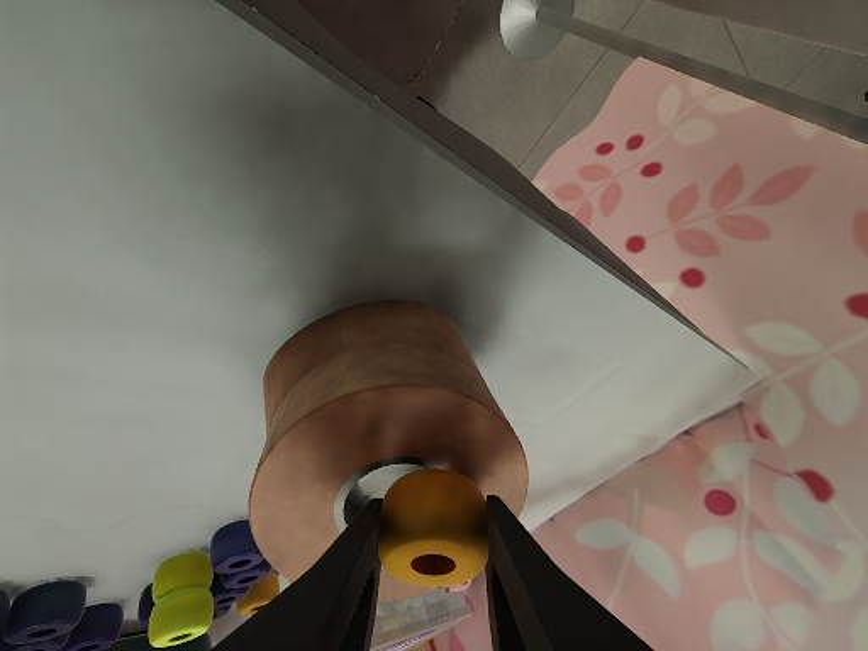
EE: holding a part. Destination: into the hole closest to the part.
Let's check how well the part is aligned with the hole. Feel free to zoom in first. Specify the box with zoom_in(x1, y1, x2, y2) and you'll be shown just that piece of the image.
zoom_in(310, 350, 570, 610)
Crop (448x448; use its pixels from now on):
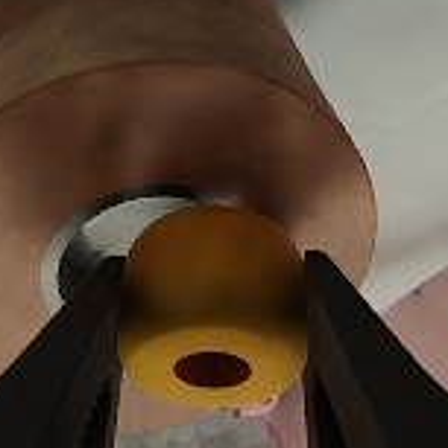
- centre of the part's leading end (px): (214, 248)
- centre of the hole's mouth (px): (150, 270)
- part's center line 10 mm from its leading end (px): (213, 310)
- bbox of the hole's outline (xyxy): [57, 197, 240, 338]
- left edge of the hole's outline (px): (58, 292)
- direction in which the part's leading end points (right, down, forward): [0.02, -0.57, 0.82]
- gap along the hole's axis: 3.4 mm
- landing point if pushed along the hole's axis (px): (211, 233)
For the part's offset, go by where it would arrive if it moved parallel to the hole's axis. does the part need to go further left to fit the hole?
yes
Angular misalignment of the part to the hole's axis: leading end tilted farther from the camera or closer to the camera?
closer
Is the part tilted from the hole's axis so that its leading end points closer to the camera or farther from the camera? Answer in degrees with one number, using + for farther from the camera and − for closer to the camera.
-12
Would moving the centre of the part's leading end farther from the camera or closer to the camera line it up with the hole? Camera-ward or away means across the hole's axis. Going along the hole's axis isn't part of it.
farther
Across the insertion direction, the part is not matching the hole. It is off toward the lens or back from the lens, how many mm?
Toward the lens, 5.0 mm.
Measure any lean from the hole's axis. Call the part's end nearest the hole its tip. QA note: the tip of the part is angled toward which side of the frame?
Right
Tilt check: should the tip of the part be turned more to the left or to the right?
left
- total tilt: 17°
